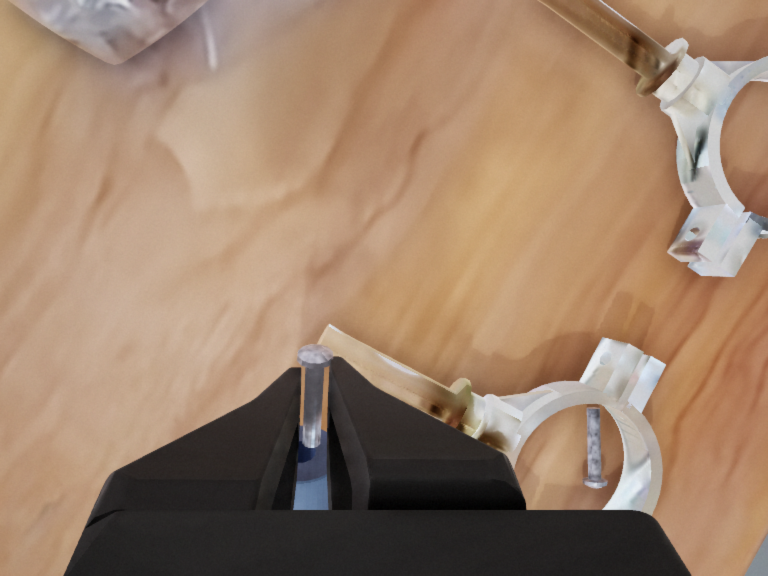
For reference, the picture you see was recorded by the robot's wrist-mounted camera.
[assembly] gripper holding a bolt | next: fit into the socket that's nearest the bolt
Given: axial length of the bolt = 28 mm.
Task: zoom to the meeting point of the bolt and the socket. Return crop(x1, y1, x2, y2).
crop(220, 310, 430, 520)
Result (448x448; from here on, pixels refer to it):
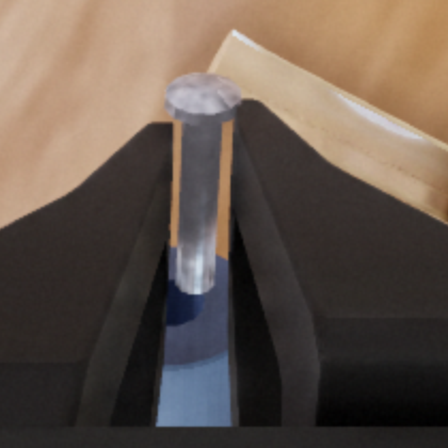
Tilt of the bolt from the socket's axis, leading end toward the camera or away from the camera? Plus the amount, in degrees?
away, 2°
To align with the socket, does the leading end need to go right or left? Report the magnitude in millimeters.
left, 3.1 mm
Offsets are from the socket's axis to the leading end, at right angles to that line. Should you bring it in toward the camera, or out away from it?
Out away from it
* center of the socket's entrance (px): (168, 302)
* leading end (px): (194, 281)
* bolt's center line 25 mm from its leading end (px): (203, 104)
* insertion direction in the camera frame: [-0.08, 0.91, 0.41]
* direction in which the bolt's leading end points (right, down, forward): [-0.09, 0.89, 0.45]
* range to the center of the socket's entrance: 17.2 cm
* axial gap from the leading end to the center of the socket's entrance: 7.0 mm
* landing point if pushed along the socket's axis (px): (193, 328)
